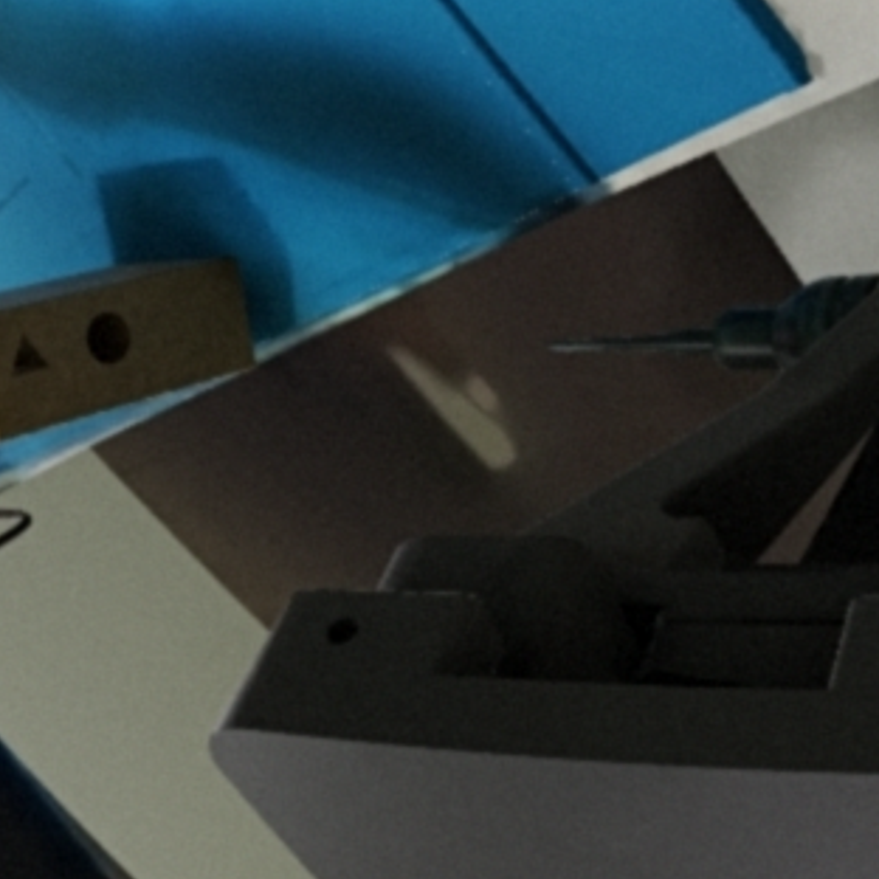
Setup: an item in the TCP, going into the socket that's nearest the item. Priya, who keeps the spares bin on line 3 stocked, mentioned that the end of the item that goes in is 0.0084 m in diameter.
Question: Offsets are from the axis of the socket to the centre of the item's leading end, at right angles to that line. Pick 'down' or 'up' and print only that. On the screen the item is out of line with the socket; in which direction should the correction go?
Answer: up
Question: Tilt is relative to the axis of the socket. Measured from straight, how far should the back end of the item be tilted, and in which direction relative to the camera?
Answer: 11°, toward the camera
